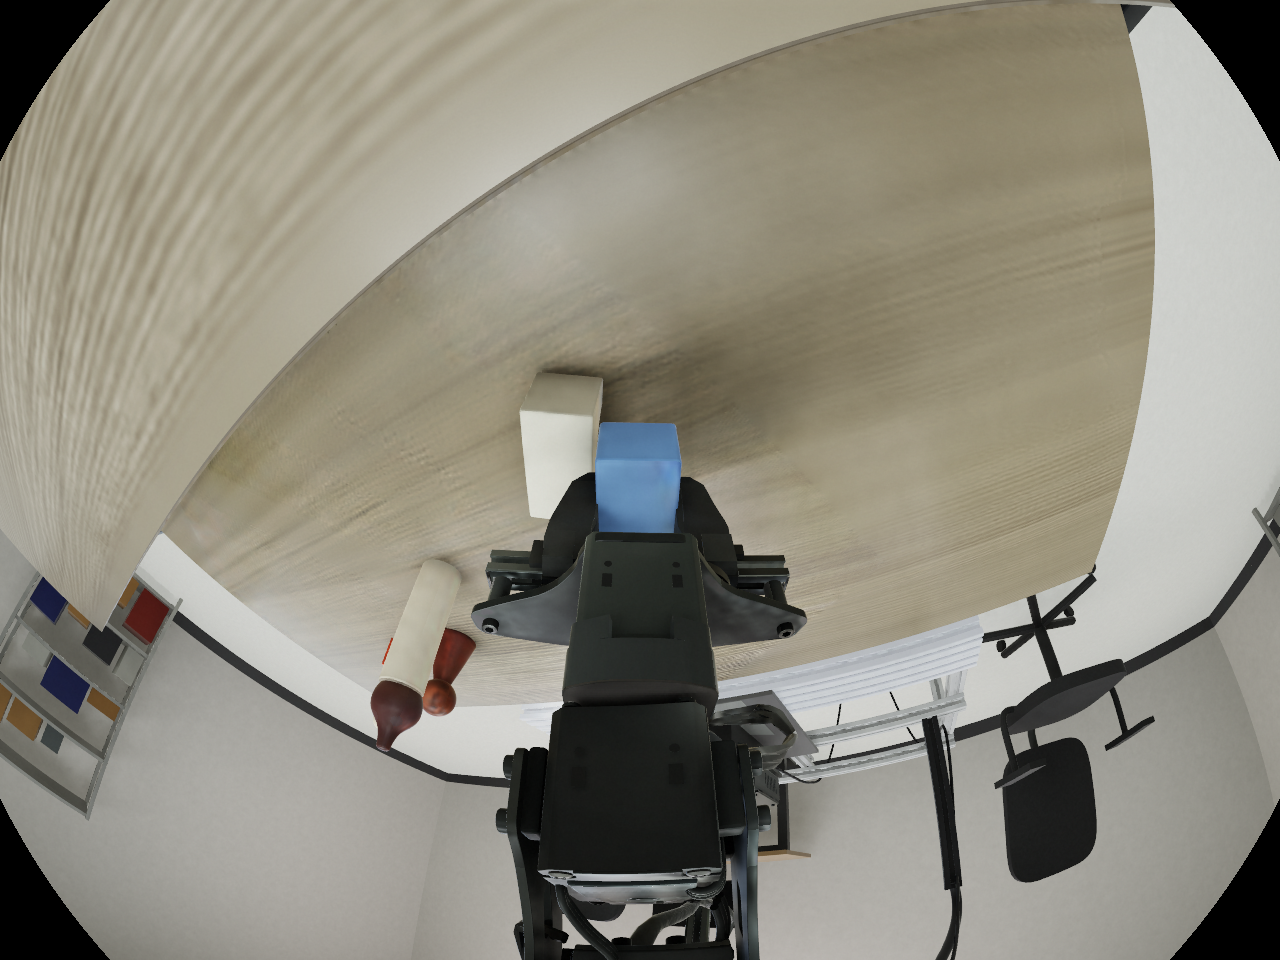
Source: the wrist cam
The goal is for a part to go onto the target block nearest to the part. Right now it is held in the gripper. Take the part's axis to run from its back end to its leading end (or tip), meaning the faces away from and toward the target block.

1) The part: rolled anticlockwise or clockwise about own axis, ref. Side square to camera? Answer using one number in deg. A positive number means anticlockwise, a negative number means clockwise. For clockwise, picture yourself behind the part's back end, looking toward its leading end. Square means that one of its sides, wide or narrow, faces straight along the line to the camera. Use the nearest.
-1
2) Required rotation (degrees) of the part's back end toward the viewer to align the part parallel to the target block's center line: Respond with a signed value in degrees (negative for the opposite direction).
-10
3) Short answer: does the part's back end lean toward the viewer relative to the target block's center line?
yes
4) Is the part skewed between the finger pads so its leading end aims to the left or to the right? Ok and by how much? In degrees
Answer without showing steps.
0 degrees
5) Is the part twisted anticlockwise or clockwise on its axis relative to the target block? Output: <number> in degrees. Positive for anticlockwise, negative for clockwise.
4
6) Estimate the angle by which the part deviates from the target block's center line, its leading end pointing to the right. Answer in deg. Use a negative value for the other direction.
-3
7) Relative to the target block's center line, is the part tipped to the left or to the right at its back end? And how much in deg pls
right, 3 degrees
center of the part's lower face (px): (636,488)
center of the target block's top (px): (557,472)
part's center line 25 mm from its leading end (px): (636,527)
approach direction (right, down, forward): [0.07, -0.68, 0.73]
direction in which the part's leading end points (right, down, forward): [-0.01, -0.55, 0.83]
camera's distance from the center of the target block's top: 20.9 cm
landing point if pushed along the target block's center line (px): (637,477)
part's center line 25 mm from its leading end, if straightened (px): (631,535)
